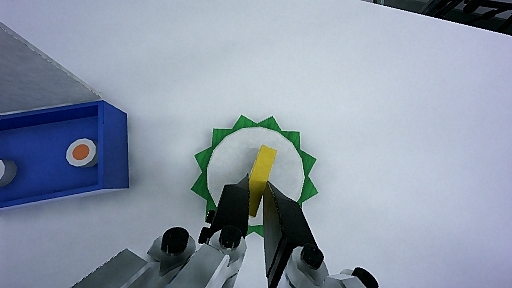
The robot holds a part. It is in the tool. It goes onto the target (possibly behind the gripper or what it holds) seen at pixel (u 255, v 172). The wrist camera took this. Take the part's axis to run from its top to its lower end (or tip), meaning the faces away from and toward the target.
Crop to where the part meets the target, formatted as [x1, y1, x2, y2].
[140, 80, 340, 280]
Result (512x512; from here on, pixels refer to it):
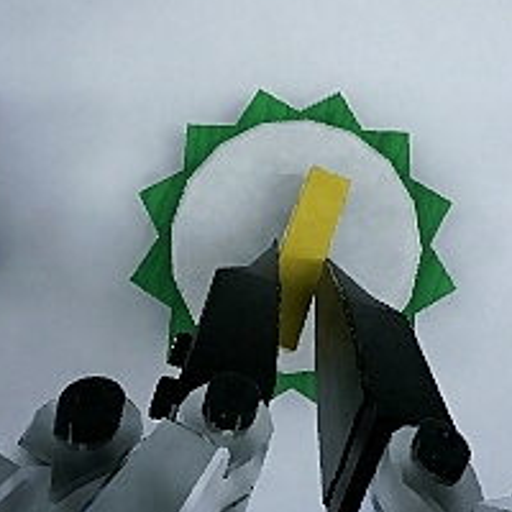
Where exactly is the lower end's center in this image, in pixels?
[297, 258]
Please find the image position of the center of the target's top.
[296, 237]
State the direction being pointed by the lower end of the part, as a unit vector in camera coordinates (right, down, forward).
[-0.18, 0.40, 0.90]
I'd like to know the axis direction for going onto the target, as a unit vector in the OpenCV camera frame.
[-0.03, 0.23, 0.97]
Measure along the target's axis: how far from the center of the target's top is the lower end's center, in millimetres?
Unclear when looking along the axis: probably 16 to 31 mm. A look from the side would settle it.
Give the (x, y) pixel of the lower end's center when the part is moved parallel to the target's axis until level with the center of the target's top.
[295, 259]
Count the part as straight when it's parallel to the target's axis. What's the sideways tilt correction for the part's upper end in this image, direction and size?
Left, 9°
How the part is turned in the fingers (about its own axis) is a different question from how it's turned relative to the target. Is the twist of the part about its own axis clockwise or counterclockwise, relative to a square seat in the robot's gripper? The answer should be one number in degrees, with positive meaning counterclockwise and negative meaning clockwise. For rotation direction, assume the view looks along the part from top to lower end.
-8
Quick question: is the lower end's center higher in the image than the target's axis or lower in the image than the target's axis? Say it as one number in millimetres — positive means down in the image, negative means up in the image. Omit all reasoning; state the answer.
6.6
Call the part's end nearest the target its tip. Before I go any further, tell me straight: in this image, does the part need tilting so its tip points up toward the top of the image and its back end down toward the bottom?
Yes
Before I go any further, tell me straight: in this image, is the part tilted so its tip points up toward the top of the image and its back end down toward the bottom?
No
